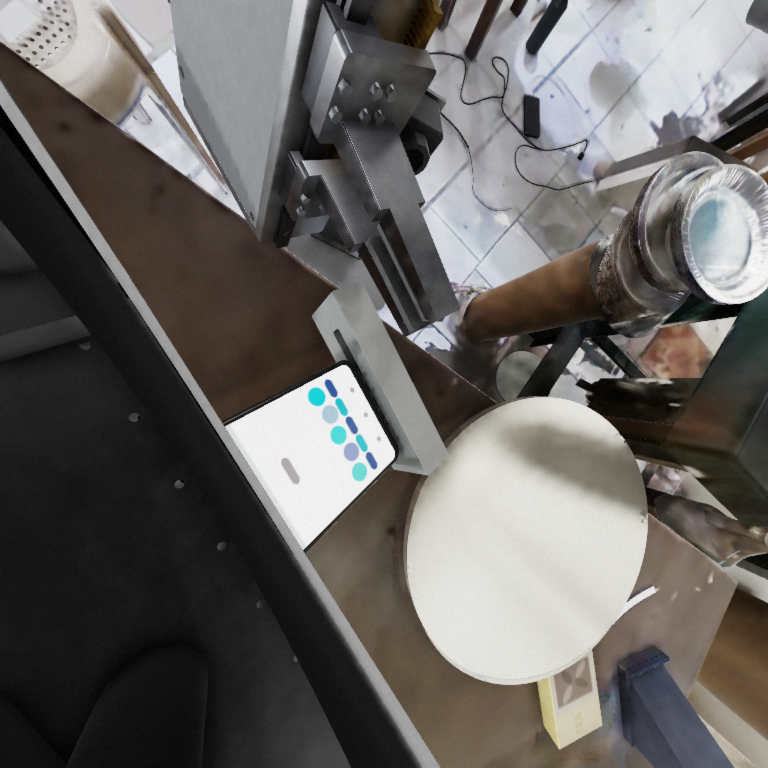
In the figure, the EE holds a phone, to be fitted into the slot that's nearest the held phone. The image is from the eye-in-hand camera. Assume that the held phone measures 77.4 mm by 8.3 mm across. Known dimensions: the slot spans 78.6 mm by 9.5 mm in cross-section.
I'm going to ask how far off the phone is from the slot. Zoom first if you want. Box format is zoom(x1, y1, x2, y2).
zoom(200, 200, 480, 480)
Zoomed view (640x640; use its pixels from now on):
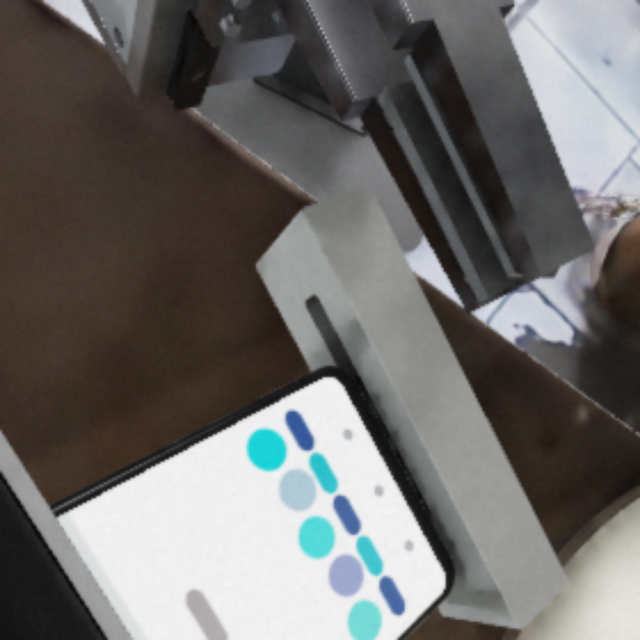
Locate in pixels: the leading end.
[398, 473]
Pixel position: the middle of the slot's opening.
[370, 412]
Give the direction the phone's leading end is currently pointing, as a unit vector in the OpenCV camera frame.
[0.62, -0.43, 0.66]
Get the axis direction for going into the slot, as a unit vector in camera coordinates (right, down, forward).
[0.72, -0.44, 0.54]
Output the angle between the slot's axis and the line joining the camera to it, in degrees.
61
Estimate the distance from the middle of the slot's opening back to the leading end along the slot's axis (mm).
4
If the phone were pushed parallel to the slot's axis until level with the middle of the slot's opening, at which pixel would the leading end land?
[407, 467]
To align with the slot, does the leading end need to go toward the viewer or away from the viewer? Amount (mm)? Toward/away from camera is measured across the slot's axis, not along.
2 mm away
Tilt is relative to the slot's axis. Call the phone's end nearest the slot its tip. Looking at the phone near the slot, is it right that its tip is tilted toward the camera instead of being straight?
No
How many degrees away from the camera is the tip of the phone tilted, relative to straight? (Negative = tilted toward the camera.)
8°
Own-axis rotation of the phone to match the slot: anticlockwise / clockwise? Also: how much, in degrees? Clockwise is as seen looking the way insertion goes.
0 degrees
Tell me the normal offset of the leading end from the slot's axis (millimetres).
20
